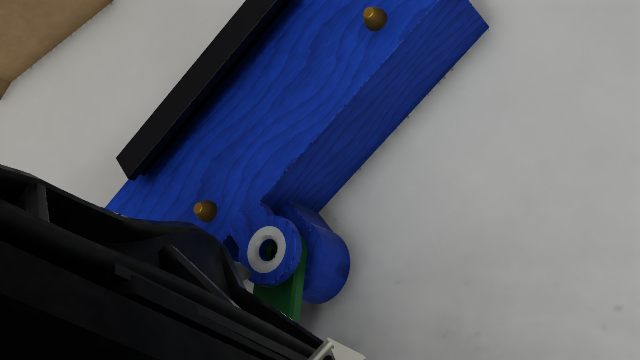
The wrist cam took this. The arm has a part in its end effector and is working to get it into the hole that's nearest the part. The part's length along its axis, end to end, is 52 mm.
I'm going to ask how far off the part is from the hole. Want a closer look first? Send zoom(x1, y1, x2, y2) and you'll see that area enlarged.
zoom(200, 210, 330, 340)
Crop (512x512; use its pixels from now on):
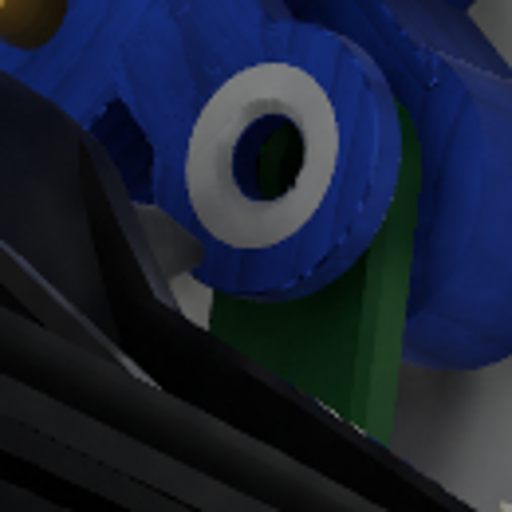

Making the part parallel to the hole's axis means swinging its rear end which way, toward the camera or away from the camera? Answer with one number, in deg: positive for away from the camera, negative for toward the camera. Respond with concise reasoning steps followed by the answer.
If it were straight, the part would be seen about 40° from end-on
It's seen about 37° from end-on
Its rear end leans 40 - 37 = 3° toward the camera, so its leading end points away from the camera
Final answer: 3

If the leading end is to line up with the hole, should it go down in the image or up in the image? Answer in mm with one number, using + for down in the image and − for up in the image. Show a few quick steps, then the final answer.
Leading end at (193, 253), hole at (260, 155)
Gap along the axis ≈ 2.8 mm
Pushed straight in, it lands at (213, 259)
Its miss has a component of 113.3 px down in the image
Scale that way ≈ 11.89 px/mm
Offset = 113.3 / 11.89 = 9.5 mm
Final answer: -9.5

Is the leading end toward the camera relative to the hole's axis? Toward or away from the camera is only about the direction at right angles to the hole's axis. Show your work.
Leading end at (193, 253), hole at (260, 155)
Gap along the axis ≈ 2.8 mm
Pushed straight in, it lands at (213, 259)
Its miss has a component of 13.8 px away from the camera
Scale that way ≈ 9.11 px/mm
Offset = 13.8 / 9.11 = 1.5 mm
Final answer: No

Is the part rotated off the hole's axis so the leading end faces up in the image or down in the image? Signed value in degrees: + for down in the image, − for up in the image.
-5

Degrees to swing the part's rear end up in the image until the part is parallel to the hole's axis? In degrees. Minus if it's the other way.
5
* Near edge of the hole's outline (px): (299, 166)
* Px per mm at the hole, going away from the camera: 9.1
